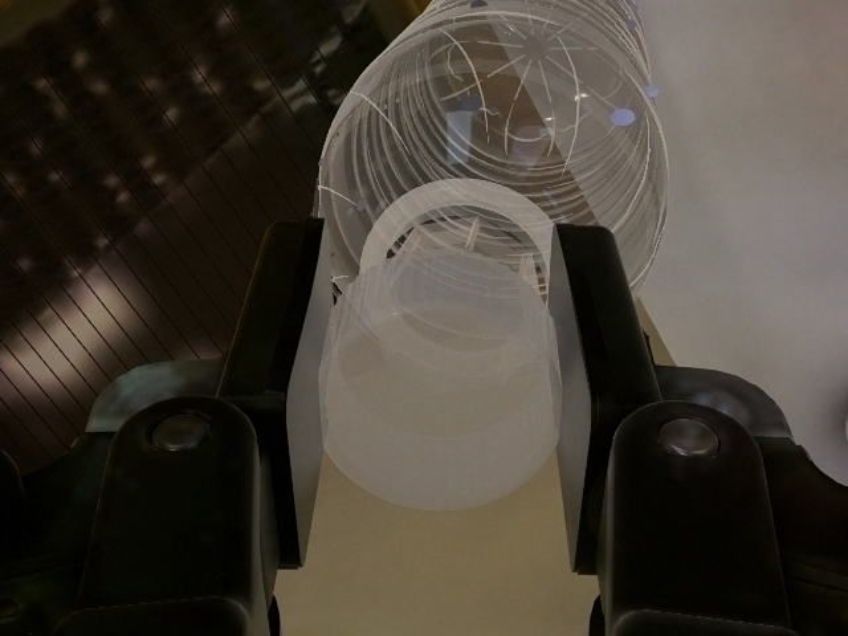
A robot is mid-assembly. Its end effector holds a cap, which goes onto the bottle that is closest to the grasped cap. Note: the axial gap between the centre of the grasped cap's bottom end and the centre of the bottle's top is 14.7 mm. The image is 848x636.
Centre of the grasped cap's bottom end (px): (440, 353)
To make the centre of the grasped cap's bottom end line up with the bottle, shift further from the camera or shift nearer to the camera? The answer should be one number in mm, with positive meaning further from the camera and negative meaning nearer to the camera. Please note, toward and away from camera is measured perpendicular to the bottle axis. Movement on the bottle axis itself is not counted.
3
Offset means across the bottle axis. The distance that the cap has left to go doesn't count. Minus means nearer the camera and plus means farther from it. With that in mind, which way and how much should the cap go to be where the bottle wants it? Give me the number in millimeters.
+3 mm
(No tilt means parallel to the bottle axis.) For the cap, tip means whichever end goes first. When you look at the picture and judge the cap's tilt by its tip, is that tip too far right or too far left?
The tip is too far left.
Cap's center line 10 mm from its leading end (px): (438, 398)
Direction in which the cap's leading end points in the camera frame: [0.04, -0.49, 0.87]
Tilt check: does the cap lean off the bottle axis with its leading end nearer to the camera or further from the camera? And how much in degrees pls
Nearer, 1.4°
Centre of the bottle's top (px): (453, 320)
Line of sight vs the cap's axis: 31.7°
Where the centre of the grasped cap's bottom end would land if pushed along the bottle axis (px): (456, 302)
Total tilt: 7.9°
